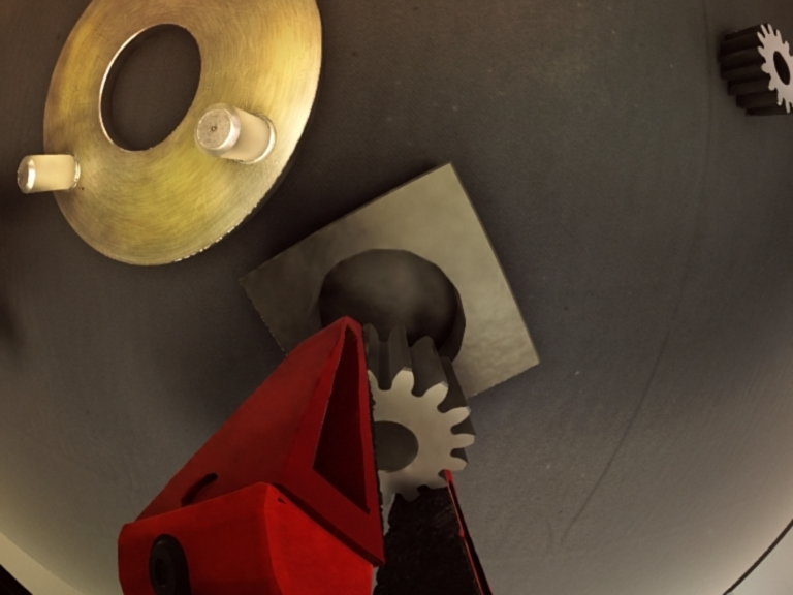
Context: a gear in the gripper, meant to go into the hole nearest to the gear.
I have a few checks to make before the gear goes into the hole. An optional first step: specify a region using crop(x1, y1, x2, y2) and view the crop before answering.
crop(140, 110, 560, 530)
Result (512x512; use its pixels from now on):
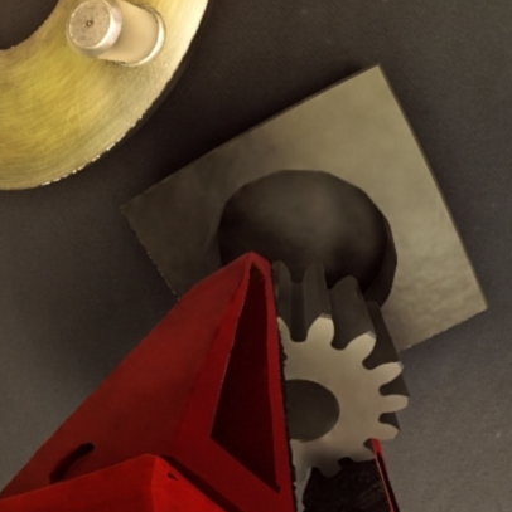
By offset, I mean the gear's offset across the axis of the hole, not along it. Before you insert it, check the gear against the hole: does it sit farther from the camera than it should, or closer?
Farther
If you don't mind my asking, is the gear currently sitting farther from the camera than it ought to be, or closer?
farther
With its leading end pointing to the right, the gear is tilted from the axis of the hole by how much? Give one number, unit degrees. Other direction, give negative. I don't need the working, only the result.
-3
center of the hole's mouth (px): (299, 265)
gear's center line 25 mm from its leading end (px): (296, 410)
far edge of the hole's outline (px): (293, 348)
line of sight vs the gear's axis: 31 degrees
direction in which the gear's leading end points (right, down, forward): [-0.04, -0.28, 0.96]
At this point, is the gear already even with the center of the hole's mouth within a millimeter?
no
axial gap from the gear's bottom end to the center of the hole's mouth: 5 mm
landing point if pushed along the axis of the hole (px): (296, 331)
